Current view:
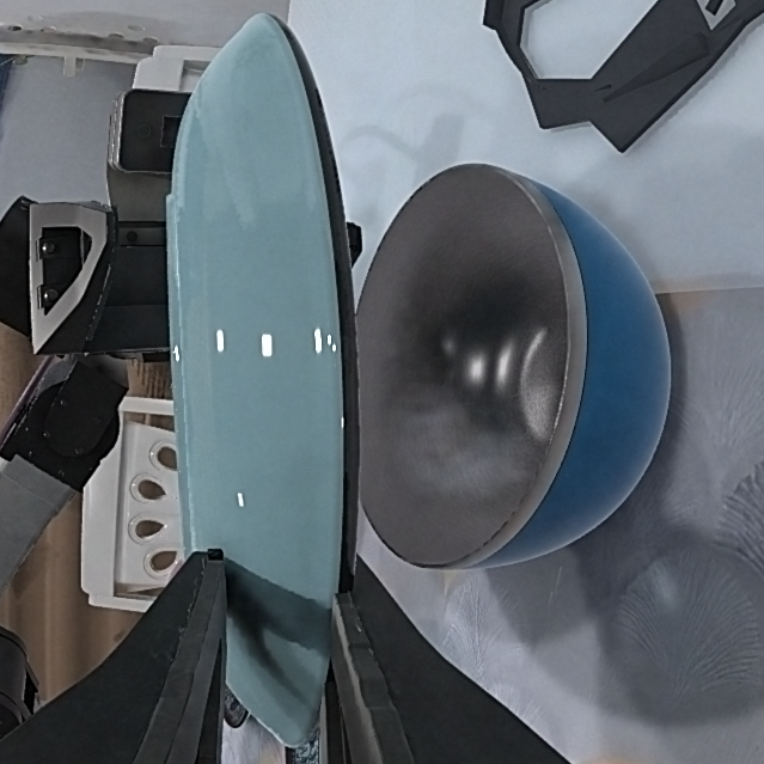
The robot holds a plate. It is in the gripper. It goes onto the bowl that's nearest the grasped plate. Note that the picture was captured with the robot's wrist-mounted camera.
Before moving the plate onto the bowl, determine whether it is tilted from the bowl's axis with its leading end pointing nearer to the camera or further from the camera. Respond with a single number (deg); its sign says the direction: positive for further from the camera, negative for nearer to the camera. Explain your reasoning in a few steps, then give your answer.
Leading end at (255,381)
20 mm back along its center line: (178,385)
If it were straight, that would be at (178,373)
The difference has a component of 1.2 px further from the camera
At about 0.56 px/mm, that's 1.2 / 0.56 = 2.1 mm
Its back end leans asin(2.1 / 20) = 6° that way, so its leading end points nearer to the camera
Final answer: -6
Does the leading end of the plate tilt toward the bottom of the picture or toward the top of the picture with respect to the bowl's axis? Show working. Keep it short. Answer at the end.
Leading end at (255,381)
20 mm back along its center line: (178,385)
If it were straight, that would be at (178,373)
The difference has a component of 12.0 px toward the bottom of the picture
At about 3.92 px/mm, that's 12.0 / 3.92 = 3.1 mm
Its back end leans asin(3.1 / 20) = 9° that way, so its leading end points toward the top of the picture
Final answer: Up
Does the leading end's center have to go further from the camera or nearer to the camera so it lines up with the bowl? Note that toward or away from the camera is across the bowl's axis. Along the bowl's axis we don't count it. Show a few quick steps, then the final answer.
Leading end at (255,381), bowl at (427,361)
Gap along the axis ≈ 53.3 mm
Pushed straight on, it lands at (432,402)
Its miss has a component of 10.2 px nearer to the camera
Scale that way ≈ 1.73 px/mm
Offset = 10.2 / 1.73 = 5.9 mm
Final answer: Further
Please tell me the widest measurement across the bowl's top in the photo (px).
409
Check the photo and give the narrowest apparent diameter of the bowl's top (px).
219
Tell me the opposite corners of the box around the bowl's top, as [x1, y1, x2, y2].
[344, 162, 570, 570]
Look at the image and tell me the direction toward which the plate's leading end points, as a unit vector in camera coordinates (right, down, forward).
[0.99, -0.07, 0.15]
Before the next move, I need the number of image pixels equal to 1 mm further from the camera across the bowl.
1.7
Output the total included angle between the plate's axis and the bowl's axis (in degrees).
11
